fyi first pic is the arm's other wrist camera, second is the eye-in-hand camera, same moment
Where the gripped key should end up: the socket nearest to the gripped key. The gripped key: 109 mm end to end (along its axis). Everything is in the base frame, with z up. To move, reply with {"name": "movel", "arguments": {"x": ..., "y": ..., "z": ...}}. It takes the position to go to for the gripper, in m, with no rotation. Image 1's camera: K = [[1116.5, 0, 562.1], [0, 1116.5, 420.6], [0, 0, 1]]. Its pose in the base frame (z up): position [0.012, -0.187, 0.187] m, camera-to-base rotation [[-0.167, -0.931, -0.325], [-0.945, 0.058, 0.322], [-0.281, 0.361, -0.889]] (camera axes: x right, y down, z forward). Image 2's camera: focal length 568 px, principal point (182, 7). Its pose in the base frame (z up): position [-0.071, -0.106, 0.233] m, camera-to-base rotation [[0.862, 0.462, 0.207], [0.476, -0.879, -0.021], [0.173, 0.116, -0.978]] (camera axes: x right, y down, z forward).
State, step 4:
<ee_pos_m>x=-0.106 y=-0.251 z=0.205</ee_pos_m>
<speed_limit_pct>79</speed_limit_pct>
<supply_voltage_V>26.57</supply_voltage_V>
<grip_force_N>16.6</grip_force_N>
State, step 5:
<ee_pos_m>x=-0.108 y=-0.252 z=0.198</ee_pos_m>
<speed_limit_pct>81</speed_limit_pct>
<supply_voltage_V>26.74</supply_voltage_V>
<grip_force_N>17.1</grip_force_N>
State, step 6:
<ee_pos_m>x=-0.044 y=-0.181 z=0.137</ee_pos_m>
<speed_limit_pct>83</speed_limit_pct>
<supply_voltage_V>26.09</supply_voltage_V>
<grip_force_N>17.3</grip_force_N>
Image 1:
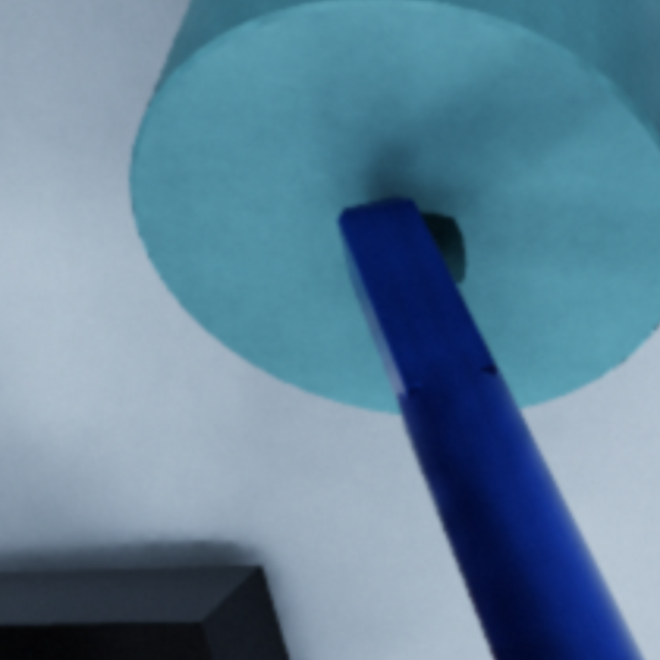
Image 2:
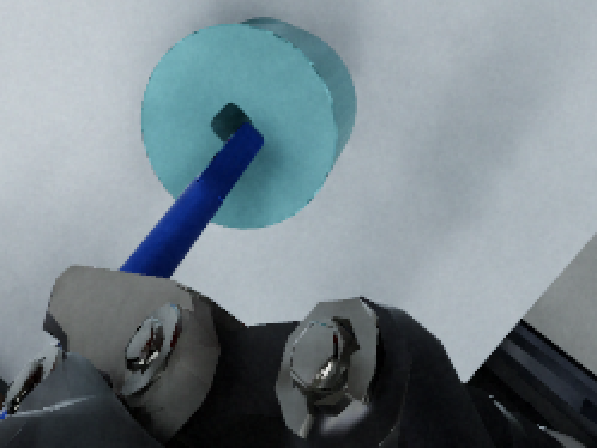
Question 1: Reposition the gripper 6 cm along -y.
{"name": "movel", "arguments": {"x": -0.044, "y": -0.241, "z": 0.137}}
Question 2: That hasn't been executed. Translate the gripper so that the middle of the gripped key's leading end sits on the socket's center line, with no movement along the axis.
{"name": "movel", "arguments": {"x": -0.049, "y": -0.182, "z": 0.133}}
